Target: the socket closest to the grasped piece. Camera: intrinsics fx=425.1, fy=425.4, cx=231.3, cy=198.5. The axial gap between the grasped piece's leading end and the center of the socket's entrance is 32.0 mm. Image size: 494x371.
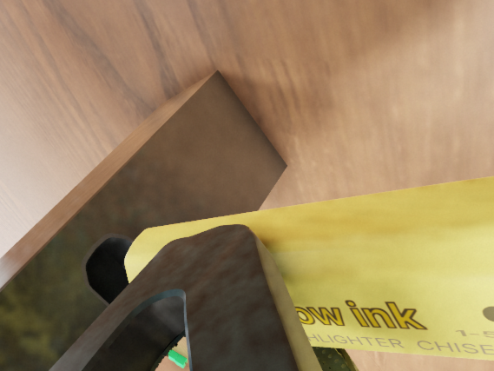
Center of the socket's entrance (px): (131, 282)
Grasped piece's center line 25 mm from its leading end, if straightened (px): (257, 283)
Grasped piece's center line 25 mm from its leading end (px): (272, 279)
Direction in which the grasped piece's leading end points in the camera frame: [-0.74, 0.15, 0.65]

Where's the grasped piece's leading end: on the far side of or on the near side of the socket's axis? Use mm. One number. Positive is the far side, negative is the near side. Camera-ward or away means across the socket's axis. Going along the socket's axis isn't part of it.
-7.3

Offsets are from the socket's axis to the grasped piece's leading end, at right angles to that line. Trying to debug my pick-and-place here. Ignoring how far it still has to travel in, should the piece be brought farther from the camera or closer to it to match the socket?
Farther

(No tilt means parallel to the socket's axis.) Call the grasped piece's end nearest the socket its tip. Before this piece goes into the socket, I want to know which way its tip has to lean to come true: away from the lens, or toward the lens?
Away from the lens

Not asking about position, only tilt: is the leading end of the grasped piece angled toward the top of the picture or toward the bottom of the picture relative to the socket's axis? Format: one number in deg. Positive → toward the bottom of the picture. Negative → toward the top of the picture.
1
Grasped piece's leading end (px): (171, 282)
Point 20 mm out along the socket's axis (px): (170, 282)
